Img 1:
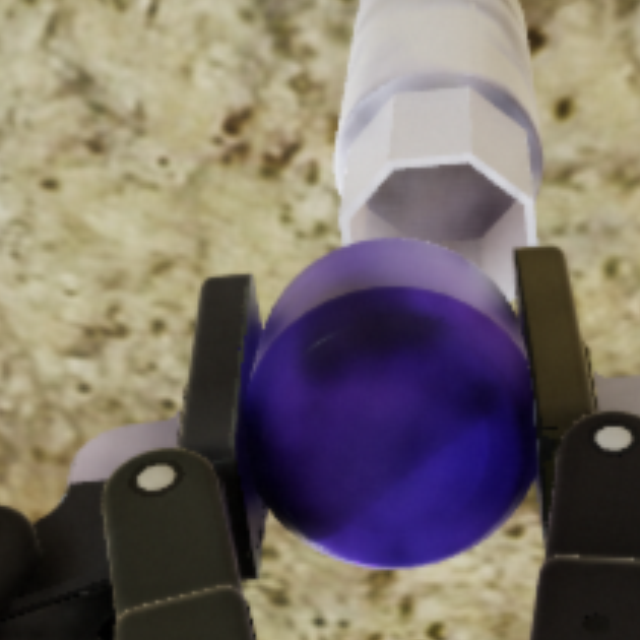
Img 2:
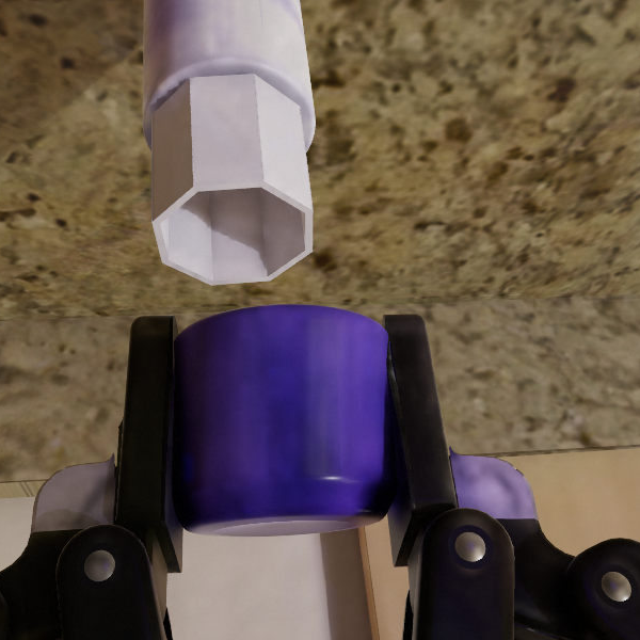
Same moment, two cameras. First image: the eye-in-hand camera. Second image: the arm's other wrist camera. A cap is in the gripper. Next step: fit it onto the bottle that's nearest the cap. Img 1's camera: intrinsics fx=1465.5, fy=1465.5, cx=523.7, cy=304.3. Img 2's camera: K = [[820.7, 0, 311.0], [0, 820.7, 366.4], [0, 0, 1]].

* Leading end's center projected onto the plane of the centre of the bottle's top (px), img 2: [270, 220]
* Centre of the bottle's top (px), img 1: [440, 244]

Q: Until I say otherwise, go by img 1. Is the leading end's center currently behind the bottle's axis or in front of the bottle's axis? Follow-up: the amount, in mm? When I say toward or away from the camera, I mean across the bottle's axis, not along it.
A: 5.2 mm behind
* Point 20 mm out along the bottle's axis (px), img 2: [241, 327]
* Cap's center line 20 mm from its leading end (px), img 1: [390, 412]
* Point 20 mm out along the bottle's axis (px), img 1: [438, 310]

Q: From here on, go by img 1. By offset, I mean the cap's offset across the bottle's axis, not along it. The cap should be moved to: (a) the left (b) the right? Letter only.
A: b

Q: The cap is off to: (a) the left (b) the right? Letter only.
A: a
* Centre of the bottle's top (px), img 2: [235, 237]
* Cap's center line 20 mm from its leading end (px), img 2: [286, 456]
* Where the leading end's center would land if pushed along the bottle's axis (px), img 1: [399, 273]

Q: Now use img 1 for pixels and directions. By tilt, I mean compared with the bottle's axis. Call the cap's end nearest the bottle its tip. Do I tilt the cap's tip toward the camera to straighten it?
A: Yes.

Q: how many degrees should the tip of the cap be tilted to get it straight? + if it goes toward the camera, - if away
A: +13.5°
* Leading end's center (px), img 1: [393, 362]
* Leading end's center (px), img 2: [281, 339]
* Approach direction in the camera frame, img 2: [-0.10, -0.86, 0.49]
